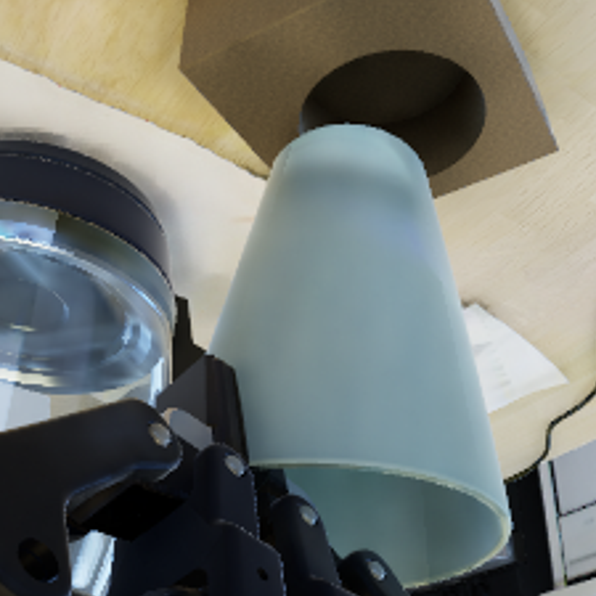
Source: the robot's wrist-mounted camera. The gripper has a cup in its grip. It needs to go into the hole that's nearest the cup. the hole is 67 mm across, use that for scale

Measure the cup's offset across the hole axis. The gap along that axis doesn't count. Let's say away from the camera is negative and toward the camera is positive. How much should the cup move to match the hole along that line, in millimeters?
+8 mm

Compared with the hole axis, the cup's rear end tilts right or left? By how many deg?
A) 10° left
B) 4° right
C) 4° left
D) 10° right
C

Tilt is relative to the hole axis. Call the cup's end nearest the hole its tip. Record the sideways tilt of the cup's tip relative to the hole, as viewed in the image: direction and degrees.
Right, 4°

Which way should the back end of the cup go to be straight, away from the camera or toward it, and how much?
Away from the camera, 7 degrees.

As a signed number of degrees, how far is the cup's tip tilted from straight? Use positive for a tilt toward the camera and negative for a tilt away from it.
-7°

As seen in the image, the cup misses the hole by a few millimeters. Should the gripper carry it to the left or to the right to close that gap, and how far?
To the right, 18 mm

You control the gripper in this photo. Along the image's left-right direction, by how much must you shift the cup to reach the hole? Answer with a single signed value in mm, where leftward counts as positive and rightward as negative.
-18 mm
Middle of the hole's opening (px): (393, 123)
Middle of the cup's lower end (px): (348, 184)
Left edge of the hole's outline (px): (299, 135)
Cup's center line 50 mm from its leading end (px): (343, 297)
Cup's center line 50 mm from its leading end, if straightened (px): (357, 308)
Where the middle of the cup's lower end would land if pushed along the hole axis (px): (344, 145)
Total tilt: 8°
